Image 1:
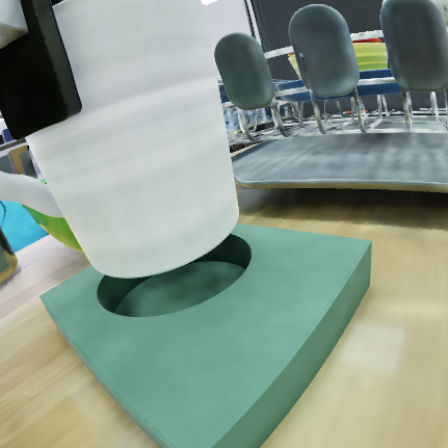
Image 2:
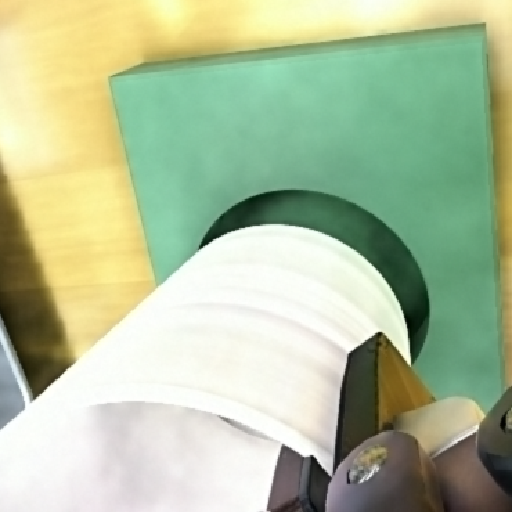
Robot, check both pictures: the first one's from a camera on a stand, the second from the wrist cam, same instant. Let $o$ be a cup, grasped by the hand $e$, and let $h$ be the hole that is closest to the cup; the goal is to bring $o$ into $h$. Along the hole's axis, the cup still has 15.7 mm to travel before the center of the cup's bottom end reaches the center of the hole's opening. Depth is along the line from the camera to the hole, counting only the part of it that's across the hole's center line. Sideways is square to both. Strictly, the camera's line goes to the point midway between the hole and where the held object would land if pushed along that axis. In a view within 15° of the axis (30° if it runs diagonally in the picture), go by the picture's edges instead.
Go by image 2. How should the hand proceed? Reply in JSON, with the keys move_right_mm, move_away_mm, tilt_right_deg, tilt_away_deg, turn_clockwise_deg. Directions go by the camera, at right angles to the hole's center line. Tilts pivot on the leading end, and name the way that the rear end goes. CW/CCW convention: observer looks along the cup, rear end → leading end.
{"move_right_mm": 1.0, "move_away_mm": -2.9, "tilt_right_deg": -2, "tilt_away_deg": 7, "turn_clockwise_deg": 0}
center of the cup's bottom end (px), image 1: (162, 229)
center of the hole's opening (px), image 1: (171, 265)
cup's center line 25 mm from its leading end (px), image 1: (142, 173)
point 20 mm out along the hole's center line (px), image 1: (157, 222)
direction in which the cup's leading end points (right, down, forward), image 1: [0.24, 0.83, 0.51]
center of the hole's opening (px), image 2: (305, 301)
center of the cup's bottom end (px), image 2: (283, 339)
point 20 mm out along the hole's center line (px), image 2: (286, 341)
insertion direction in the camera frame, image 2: [0.29, -0.35, 0.89]
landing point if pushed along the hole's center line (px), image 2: (298, 308)
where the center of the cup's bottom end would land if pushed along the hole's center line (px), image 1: (172, 262)
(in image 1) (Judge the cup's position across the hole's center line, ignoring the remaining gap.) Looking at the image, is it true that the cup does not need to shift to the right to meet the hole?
Yes
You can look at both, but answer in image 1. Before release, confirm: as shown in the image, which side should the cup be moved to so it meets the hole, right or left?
Left
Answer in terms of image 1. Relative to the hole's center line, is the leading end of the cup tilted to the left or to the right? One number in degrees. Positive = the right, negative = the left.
2
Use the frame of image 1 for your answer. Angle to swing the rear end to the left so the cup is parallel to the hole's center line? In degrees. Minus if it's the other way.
-2
